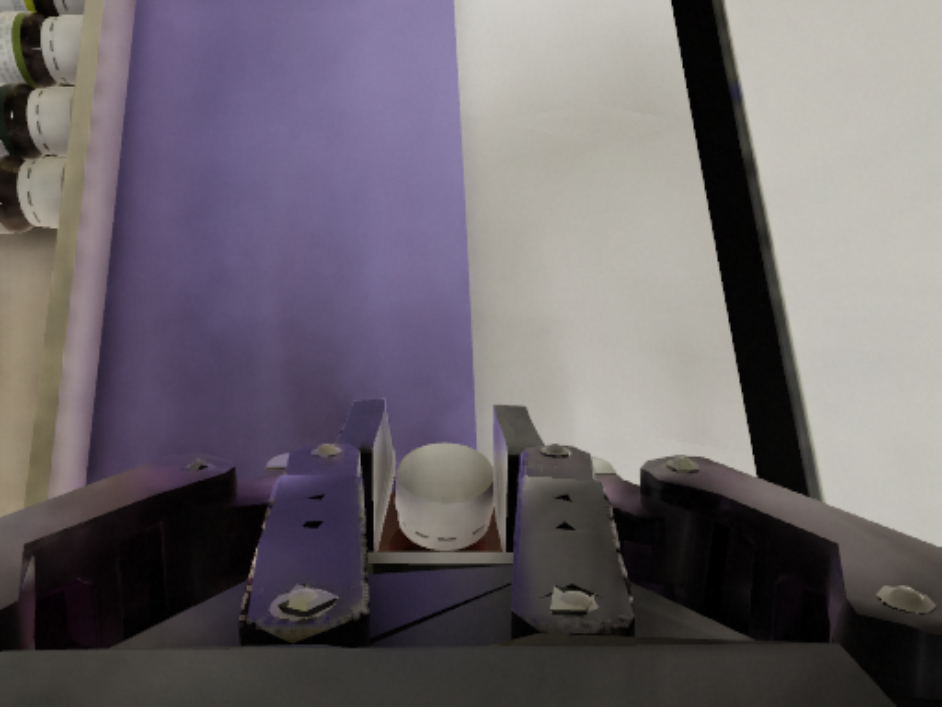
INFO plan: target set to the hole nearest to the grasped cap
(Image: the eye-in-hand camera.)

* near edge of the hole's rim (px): (436, 588)
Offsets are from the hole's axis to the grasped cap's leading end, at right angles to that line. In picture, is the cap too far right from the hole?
Yes
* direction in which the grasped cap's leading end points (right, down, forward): [-0.04, 0.86, 0.51]
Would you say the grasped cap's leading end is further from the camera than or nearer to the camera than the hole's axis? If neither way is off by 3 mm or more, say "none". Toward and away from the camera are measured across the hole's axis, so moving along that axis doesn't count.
none
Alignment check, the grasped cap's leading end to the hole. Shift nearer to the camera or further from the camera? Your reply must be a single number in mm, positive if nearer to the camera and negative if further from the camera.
0.6
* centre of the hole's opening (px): (437, 549)
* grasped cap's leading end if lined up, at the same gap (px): (438, 520)
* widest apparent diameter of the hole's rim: 100 px
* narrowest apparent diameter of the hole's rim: 73 px
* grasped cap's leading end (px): (444, 518)
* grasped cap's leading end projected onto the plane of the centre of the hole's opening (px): (443, 547)
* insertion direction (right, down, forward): [-0.04, 0.85, 0.53]
